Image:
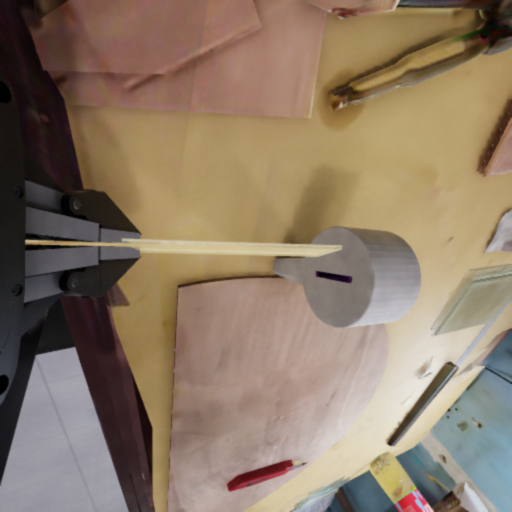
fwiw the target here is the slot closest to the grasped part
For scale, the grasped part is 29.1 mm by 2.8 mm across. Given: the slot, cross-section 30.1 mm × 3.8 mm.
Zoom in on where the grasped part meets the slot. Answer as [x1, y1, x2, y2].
[140, 120, 410, 390]
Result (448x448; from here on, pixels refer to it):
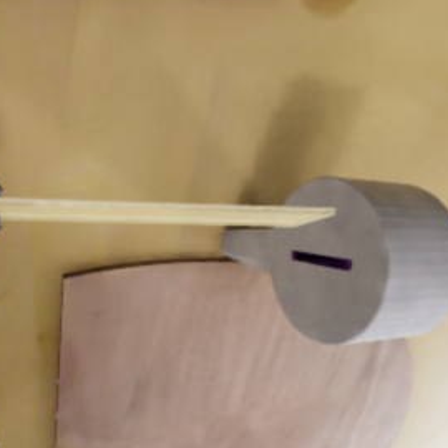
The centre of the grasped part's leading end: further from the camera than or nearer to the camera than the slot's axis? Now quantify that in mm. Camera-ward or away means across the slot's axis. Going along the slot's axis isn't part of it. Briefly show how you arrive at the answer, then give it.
Leading end at x=316, y=217, slot at x=319, y=259
Gap along the axis ≈ 3.8 mm
Pushed straight in, it lands at x=323, y=218
Its miss has a component of 4.4 px nearer to the camera
Scale that way ≈ 1.74 px/mm
Offset = 4.4 / 1.74 = 2.5 mm
Final answer: 2.5 mm nearer
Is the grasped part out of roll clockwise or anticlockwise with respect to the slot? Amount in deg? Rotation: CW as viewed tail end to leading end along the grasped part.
13° anticlockwise
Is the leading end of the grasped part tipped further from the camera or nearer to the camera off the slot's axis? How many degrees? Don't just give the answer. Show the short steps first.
If it were straight, the grasped part would be seen about 48° from end-on
It's seen about 59° from end-on
Its tail end leans 59 - 48 = 11° further from the camera, so its leading end points nearer to the camera
Final answer: 11° nearer
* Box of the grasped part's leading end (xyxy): [298, 207, 337, 223]
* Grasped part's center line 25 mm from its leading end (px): x=259, y=216
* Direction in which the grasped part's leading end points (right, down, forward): [0.96, 0.02, 0.28]
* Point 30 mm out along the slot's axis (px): x=258, y=260
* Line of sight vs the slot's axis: 47°
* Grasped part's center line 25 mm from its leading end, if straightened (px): x=265, y=215
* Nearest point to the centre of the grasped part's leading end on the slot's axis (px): x=312, y=260
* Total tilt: 11°
